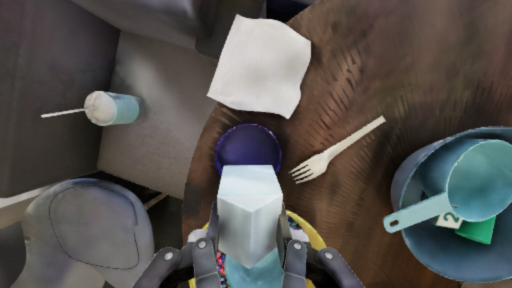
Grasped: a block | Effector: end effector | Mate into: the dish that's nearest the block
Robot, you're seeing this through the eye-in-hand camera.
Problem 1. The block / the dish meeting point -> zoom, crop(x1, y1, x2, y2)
crop(120, 50, 340, 270)
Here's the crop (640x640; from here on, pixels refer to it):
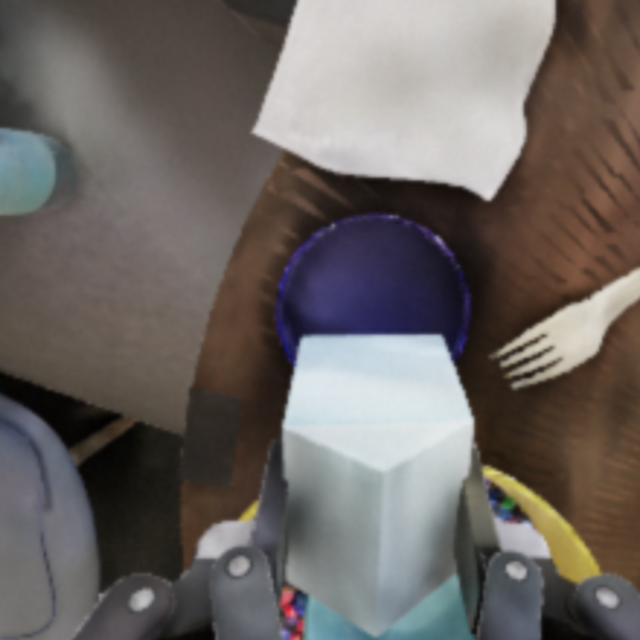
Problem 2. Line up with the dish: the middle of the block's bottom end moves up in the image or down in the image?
Up
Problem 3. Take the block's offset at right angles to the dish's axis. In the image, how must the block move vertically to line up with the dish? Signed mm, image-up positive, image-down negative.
+17 mm
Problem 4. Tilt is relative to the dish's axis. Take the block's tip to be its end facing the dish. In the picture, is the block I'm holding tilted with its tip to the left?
Yes
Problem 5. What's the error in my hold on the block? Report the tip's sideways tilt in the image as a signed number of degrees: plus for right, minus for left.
-9°
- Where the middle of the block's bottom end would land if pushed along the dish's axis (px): (386, 348)
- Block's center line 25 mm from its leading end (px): (374, 442)
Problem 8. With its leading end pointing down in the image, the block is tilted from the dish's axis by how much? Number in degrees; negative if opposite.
-11
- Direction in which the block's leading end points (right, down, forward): [-0.10, -0.33, 0.94]
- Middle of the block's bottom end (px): (370, 399)
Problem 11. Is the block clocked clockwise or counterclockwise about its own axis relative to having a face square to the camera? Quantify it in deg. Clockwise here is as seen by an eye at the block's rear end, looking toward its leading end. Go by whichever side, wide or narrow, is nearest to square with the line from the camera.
7° clockwise
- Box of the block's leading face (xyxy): [300, 333, 442, 461]
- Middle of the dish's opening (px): (371, 313)
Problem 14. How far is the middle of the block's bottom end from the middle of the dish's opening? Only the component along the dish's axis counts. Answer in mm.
Hard to tell when looking along the axis: roughly 52 to 80 mm. A look from the side would settle it.
